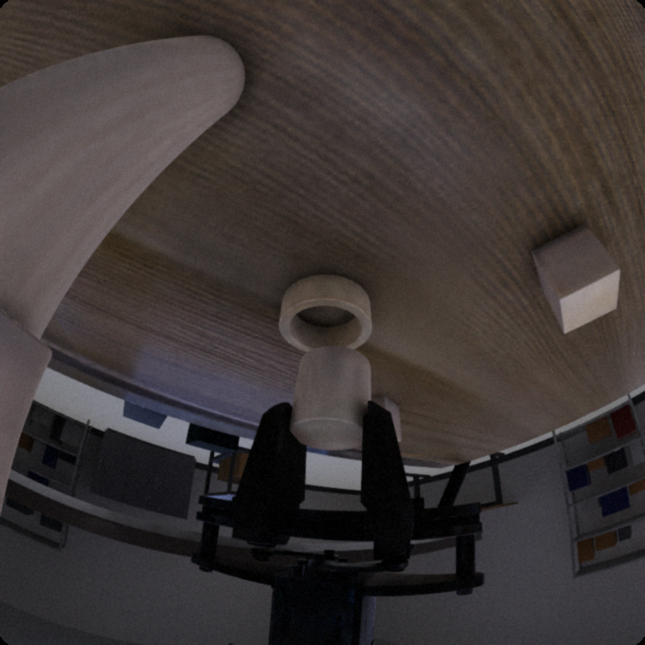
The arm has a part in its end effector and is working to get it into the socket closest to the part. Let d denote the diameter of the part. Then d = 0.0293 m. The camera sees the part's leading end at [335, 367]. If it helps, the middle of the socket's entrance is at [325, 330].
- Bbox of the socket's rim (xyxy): [288, 306, 361, 350]
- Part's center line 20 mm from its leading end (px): [331, 410]
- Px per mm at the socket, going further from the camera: 1.3
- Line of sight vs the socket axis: 53 deg
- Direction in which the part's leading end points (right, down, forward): [0.09, -0.72, 0.69]
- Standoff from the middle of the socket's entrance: 19.0 mm
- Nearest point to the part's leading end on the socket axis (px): [324, 367]
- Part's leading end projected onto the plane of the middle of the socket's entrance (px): [335, 331]

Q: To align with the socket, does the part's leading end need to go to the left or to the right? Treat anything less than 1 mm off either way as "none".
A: Left

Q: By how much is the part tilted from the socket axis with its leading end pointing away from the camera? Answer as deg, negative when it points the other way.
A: 6

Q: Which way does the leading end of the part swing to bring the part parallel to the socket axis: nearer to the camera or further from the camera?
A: Nearer

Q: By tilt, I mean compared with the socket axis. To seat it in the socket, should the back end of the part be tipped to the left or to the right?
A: right
